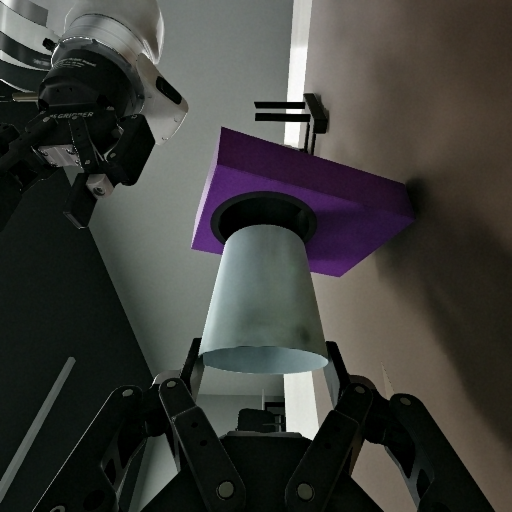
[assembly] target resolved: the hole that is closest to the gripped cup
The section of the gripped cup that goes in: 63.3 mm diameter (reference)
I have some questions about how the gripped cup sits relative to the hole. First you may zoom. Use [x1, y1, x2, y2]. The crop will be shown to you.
[140, 180, 410, 450]
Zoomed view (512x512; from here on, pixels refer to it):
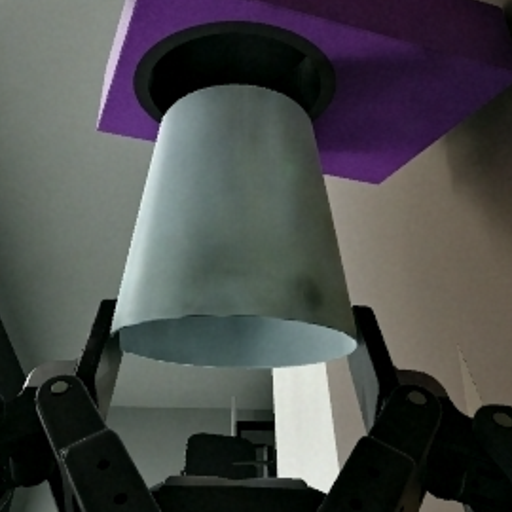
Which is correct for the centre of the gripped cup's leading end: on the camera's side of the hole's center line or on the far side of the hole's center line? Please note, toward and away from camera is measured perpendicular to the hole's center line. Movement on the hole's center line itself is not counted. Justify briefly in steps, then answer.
Leading end at x=236, y=123, hole at x=234, y=91
Gap along the axis ≈ 6.8 mm
Pushed straight in, it lands at x=236, y=109
Its miss has a component of 17.2 px away from the camera
Scale that way ≈ 1.53 px/mm
Offset = 17.2 / 1.53 = 11.2 mm
Final answer: far side
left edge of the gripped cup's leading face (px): x=168, y=122
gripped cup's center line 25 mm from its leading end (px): x=235, y=180
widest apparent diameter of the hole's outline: 172 px
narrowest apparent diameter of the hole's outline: 104 px
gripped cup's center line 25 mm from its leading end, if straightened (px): x=236, y=180
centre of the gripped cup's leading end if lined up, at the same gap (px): x=234, y=106
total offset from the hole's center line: 11.3 mm
